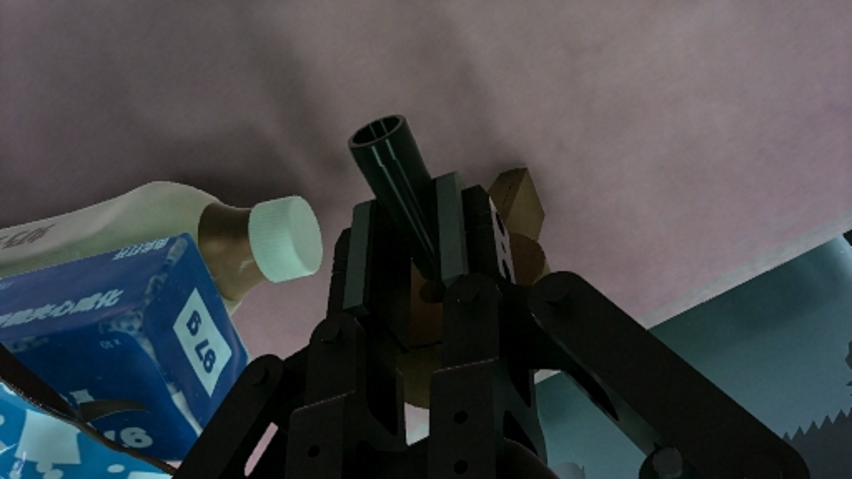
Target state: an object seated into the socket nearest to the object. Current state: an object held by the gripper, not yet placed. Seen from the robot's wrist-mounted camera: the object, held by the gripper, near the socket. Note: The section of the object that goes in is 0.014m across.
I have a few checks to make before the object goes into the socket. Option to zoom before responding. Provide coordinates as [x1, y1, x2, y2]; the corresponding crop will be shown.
[280, 120, 600, 440]
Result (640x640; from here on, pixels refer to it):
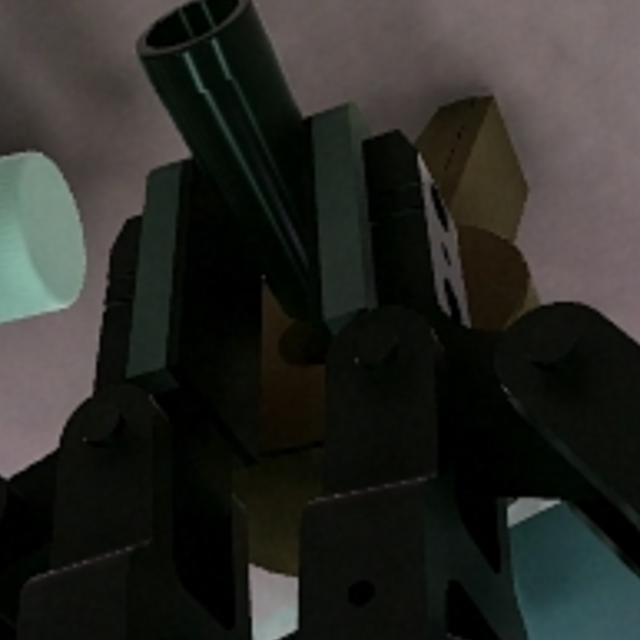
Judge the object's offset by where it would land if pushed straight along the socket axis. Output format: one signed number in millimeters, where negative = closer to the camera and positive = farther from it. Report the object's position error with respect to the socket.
-13.7
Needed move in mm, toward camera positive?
-13.7 mm
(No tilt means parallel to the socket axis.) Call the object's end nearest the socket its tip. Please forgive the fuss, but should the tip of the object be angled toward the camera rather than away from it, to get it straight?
Yes
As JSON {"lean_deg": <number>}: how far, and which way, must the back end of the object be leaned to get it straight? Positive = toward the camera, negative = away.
{"lean_deg": -6}
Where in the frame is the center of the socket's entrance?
(337, 327)
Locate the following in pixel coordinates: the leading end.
(324, 292)
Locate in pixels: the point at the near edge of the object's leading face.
(334, 314)
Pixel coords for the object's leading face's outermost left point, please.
(282, 312)
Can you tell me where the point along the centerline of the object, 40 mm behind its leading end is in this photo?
(203, 44)
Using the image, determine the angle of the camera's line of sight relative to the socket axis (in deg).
63°
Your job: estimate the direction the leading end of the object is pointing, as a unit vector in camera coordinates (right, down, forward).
[0.39, 0.79, 0.48]
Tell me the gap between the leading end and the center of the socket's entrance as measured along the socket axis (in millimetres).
12.7 mm
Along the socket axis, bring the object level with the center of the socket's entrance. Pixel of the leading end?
(357, 366)
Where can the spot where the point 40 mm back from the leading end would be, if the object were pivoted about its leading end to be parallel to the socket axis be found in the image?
(206, 32)
